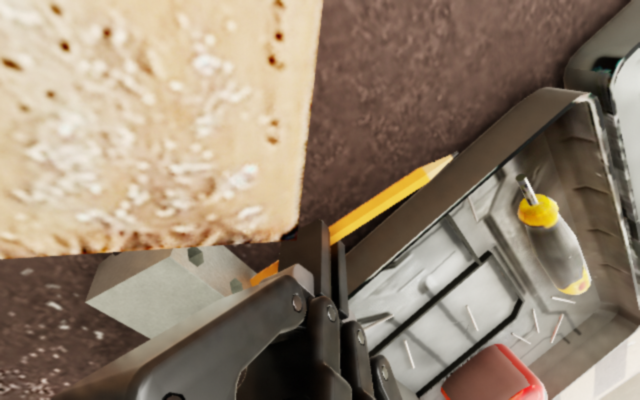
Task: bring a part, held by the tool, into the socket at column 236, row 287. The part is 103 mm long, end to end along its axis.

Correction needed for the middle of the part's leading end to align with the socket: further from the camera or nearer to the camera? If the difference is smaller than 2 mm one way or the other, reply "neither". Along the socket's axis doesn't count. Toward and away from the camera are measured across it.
Nearer

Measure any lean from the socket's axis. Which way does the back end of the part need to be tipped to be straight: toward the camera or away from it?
The back end needs to be tipped toward the camera.

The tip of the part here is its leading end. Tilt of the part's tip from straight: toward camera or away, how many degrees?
Toward, 8°

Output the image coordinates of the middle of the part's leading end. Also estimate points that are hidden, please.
[255, 284]

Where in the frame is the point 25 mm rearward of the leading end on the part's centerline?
[300, 255]

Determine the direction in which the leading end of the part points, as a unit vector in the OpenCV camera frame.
[-0.82, 0.55, 0.17]

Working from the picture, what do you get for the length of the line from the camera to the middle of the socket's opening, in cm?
16.1 cm

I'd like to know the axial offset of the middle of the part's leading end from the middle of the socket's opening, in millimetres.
2.1 mm

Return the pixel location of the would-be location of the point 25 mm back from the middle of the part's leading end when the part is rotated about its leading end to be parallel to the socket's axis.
[301, 263]

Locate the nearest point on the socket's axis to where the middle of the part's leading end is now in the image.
[240, 286]

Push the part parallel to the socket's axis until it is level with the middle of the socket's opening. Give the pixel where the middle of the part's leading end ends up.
[251, 286]
